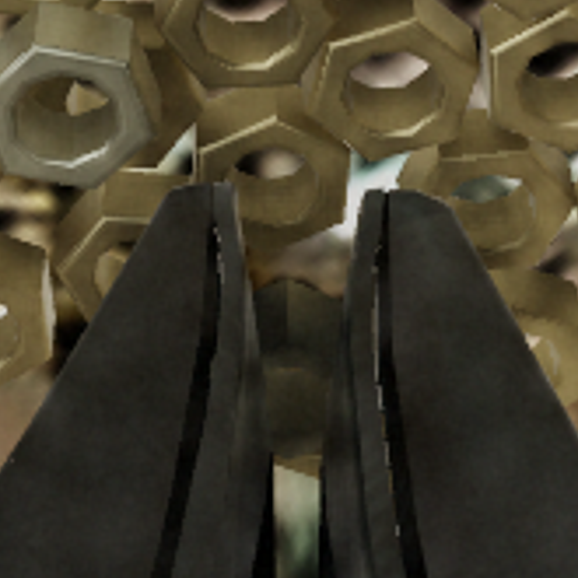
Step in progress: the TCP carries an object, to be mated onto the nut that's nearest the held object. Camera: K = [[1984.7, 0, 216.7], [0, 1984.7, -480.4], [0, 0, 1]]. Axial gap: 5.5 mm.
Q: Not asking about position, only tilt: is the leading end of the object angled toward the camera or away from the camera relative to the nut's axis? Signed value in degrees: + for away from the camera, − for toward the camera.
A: -7.2

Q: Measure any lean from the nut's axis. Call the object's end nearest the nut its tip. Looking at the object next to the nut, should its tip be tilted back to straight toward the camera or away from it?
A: Its tip should be tilted back away from the camera.

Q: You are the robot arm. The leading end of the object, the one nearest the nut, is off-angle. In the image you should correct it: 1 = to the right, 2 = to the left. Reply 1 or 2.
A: 2

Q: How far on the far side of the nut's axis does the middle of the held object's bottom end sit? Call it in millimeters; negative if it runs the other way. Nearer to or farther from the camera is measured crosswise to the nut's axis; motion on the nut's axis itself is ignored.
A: 4

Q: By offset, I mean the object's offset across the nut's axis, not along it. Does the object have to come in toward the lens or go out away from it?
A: in
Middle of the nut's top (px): (272,189)
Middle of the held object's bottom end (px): (288,336)
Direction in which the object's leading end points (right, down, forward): [0.04, -0.50, 0.86]
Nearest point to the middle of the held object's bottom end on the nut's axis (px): (277,268)
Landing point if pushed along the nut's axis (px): (282,255)
